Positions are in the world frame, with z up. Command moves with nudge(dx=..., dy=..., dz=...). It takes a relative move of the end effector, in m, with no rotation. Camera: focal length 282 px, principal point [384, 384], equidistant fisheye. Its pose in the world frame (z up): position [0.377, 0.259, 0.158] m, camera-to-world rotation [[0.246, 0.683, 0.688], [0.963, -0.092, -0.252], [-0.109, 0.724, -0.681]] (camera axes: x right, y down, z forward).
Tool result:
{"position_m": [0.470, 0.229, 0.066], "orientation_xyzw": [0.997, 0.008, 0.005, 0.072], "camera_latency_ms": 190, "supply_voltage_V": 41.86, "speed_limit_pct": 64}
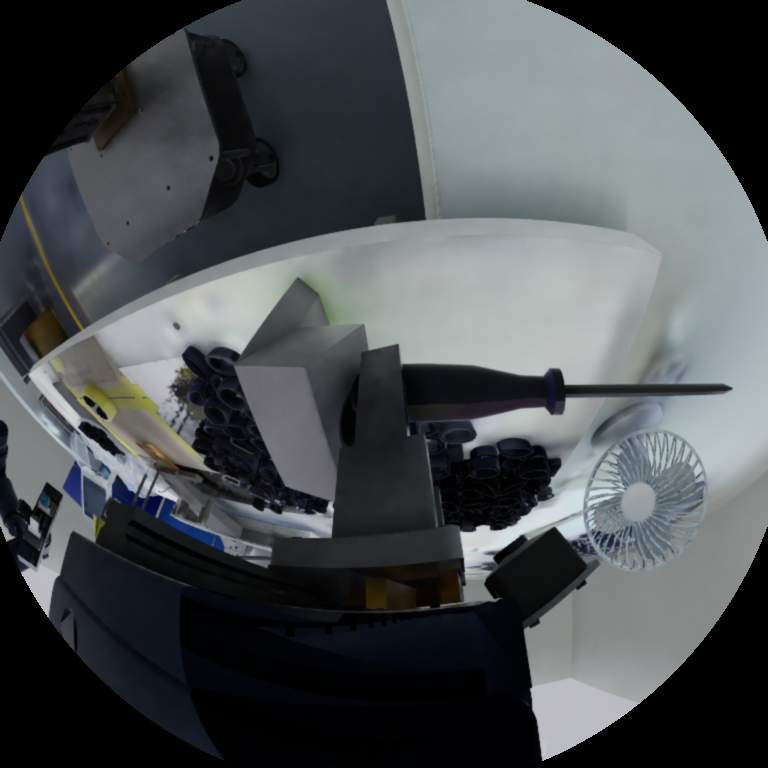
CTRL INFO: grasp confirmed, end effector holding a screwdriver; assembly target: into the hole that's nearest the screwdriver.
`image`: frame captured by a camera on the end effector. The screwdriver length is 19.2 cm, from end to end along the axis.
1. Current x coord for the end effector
0.470
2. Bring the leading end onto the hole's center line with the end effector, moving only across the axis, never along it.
nudge(dx=0.009, dy=-0.002, dz=0.009)
